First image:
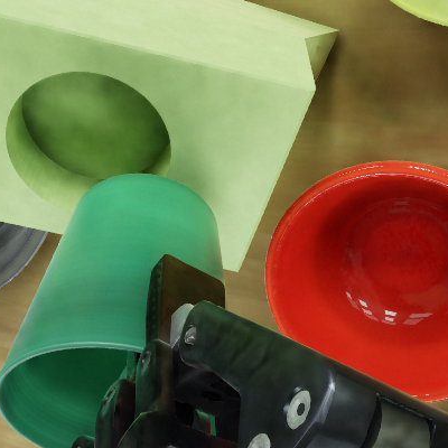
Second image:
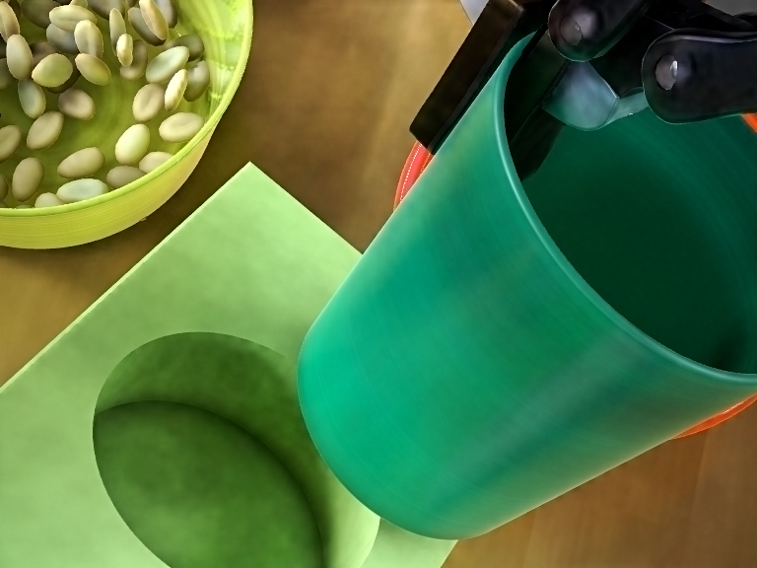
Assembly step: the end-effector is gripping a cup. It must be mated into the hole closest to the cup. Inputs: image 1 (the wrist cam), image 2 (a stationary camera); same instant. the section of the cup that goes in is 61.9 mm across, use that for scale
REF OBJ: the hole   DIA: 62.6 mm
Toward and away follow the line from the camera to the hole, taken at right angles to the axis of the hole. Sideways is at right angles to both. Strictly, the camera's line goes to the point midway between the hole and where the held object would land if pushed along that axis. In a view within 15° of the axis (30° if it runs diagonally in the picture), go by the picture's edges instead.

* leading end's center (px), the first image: (145, 226)
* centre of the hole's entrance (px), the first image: (88, 150)
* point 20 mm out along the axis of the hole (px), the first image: (79, 180)
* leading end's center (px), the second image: (409, 419)
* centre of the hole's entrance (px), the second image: (241, 461)
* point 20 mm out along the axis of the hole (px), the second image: (285, 406)
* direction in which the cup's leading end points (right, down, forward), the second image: [-0.54, 0.53, 0.66]
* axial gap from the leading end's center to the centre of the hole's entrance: 12 mm
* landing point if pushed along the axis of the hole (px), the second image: (382, 450)
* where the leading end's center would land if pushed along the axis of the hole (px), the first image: (148, 208)
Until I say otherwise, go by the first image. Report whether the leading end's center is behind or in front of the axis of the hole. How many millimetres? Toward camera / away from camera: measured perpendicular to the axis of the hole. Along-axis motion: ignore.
behind, 21 mm
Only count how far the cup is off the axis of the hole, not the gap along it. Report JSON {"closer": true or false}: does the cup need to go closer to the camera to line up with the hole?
{"closer": true}
